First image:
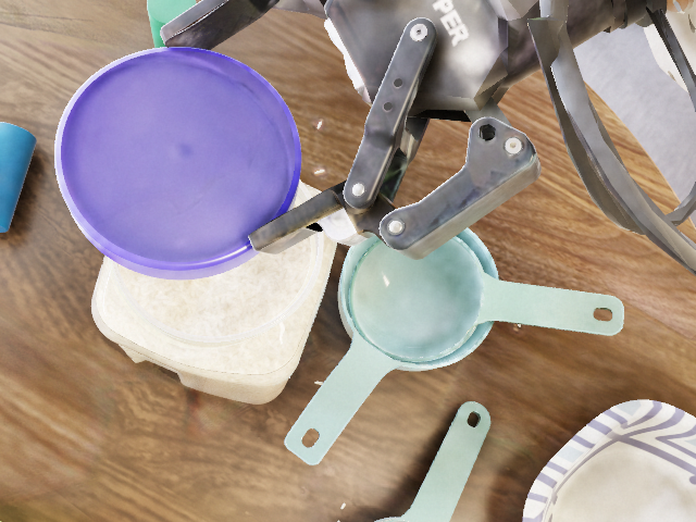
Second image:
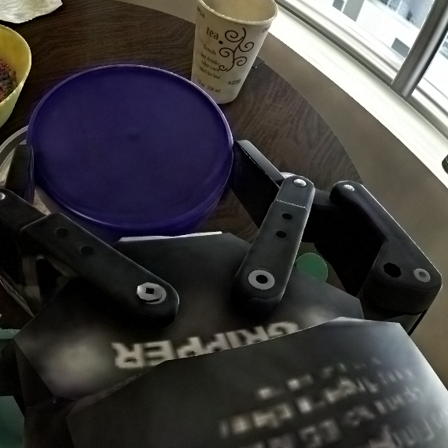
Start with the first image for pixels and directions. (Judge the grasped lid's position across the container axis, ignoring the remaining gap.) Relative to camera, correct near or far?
Near

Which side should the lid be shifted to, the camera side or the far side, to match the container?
The camera side, 26.9 mm.

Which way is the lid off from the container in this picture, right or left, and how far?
Left, 9.2 mm

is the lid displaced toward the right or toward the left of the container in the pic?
toward the left
